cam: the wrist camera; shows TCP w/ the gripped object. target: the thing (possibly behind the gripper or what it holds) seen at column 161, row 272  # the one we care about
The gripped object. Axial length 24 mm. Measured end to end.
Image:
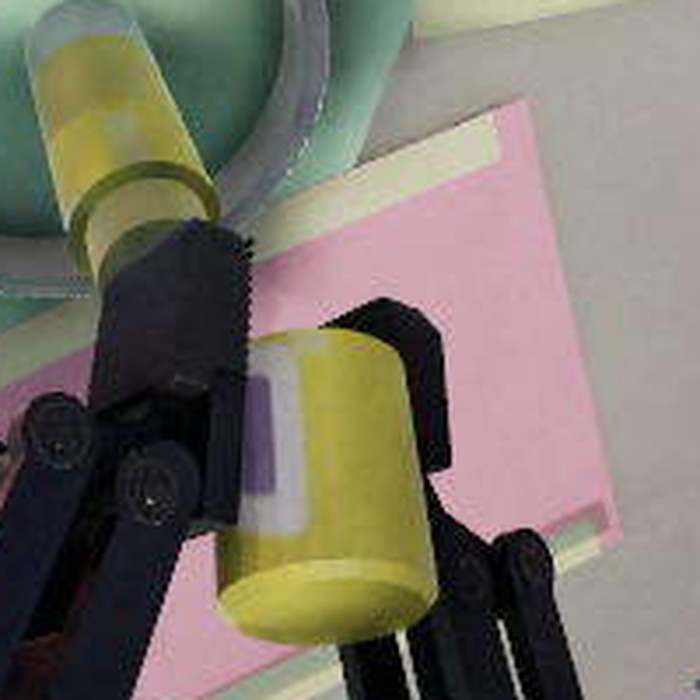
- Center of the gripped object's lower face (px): (306, 378)
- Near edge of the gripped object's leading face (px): (282, 330)
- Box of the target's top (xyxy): [97, 218, 223, 324]
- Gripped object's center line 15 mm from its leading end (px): (319, 517)
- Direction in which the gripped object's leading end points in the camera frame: [-0.04, -0.73, 0.68]
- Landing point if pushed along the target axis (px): (242, 240)
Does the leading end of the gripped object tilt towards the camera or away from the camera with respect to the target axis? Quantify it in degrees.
15° towards
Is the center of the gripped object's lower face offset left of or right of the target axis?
Right
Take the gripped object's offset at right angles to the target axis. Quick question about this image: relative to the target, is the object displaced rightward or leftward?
It's displaced rightward.
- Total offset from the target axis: 11.0 mm
